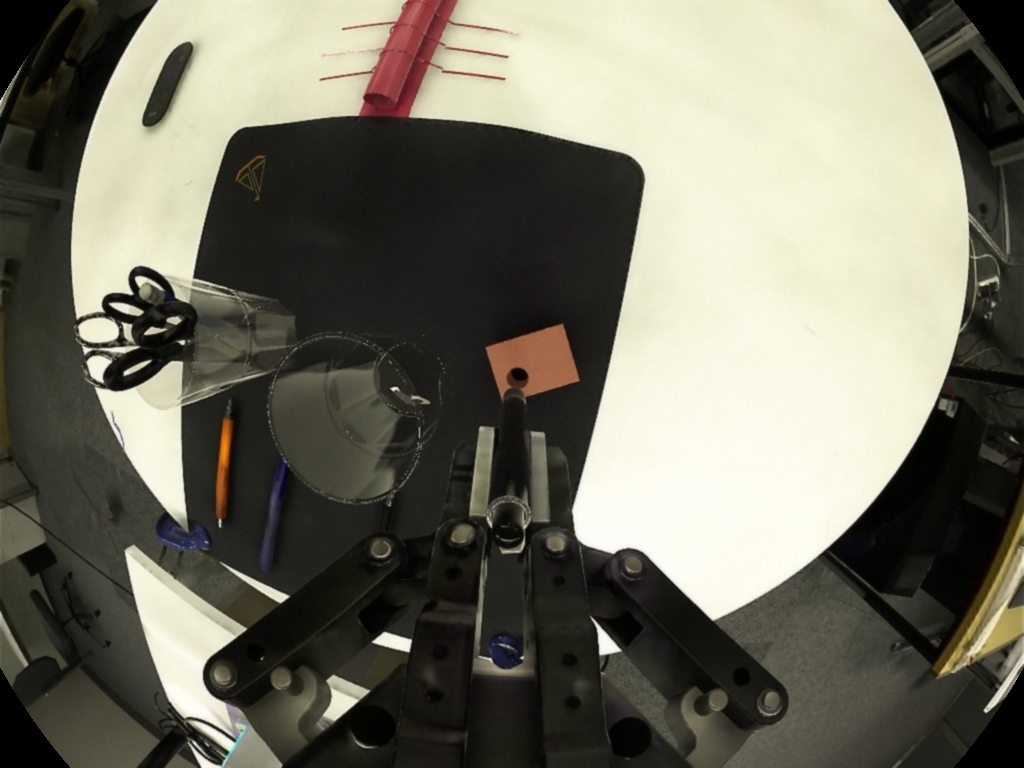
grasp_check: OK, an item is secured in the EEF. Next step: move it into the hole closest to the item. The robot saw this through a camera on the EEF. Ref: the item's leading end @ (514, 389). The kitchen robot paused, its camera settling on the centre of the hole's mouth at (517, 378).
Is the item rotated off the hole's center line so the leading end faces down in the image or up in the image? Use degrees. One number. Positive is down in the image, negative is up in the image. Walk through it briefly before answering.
Leading end at (514, 389)
50 mm back along its center line: (513, 417)
If it were straight, that would be at (508, 406)
The difference has a component of 10.9 px down in the image
At about 2.52 px/mm, that's 10.9 / 2.52 = 4.3 mm
Its rear end leans asin(4.3 / 50) = 5° that way, so its leading end points up in the image
=> -5

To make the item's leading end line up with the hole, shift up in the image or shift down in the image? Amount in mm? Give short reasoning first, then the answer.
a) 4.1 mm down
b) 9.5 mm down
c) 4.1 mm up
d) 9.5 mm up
Leading end at (514, 389), hole at (517, 378)
Gap along the axis ≈ 14.2 mm
Pushed straight in, it lands at (516, 385)
Its miss has a component of 7.4 px down in the image
Scale that way ≈ 1.82 px/mm
Offset = 7.4 / 1.82 = 4.1 mm
=> c

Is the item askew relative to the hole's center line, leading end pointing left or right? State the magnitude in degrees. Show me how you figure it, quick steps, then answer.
Leading end at (514, 389)
50 mm back along its center line: (513, 417)
If it were straight, that would be at (508, 406)
The difference has a component of 5.3 px right
At about 2.56 px/mm, that's 5.3 / 2.56 = 2.1 mm
Its rear end leans asin(2.1 / 50) = 2° that way, so its leading end points left
=> 2° left

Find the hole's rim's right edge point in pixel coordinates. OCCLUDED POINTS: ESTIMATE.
(528, 378)

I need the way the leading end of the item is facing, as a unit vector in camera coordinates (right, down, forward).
[0.02, -0.21, 0.98]

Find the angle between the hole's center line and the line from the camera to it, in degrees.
7

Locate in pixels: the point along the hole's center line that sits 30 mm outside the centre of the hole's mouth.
(514, 385)

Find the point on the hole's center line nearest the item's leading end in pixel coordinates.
(516, 381)

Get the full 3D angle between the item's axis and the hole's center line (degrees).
6
